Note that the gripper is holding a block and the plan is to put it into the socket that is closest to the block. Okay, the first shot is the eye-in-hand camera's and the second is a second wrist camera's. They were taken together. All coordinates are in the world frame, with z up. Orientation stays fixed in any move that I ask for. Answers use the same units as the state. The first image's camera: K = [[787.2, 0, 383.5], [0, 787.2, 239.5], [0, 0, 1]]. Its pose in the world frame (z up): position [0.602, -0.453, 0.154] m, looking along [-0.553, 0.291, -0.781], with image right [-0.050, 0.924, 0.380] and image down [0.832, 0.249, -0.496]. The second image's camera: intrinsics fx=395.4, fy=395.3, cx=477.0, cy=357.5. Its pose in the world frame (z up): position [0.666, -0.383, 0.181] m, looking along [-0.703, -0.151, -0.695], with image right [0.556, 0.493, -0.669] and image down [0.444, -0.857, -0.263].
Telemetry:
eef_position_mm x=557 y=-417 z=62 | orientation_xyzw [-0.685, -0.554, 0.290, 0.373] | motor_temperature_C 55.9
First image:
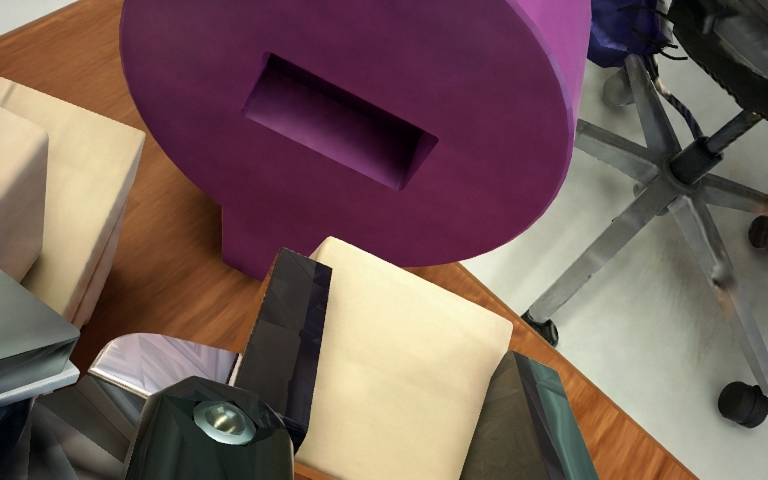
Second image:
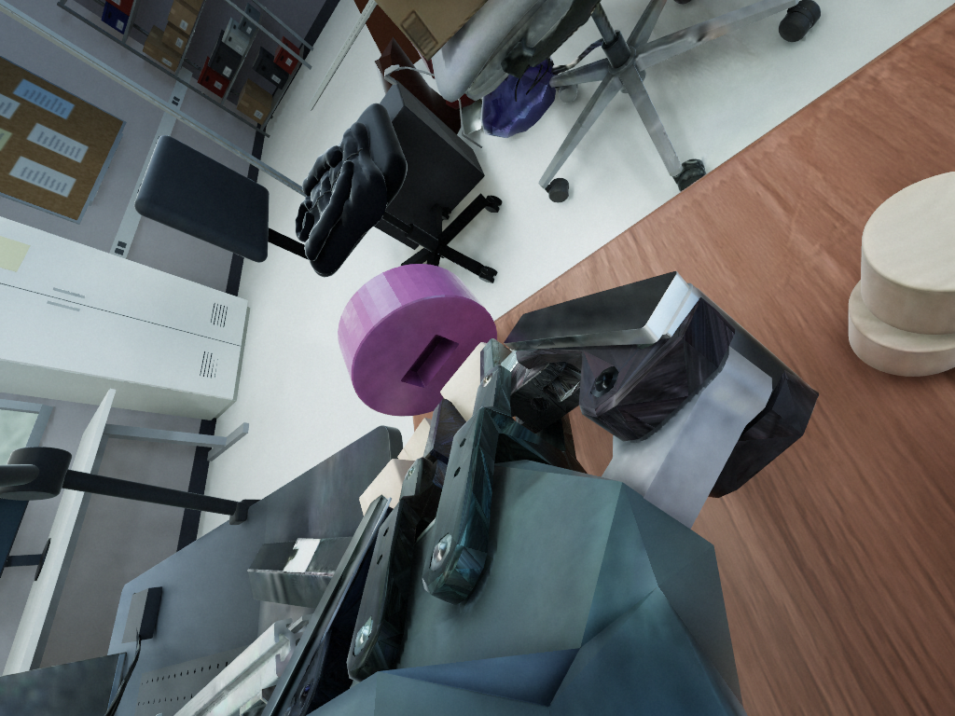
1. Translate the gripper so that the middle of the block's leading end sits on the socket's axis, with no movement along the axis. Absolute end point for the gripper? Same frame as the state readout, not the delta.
x=553 y=-435 z=57

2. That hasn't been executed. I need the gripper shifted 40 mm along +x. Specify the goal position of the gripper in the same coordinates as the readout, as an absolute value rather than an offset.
x=597 y=-417 z=62
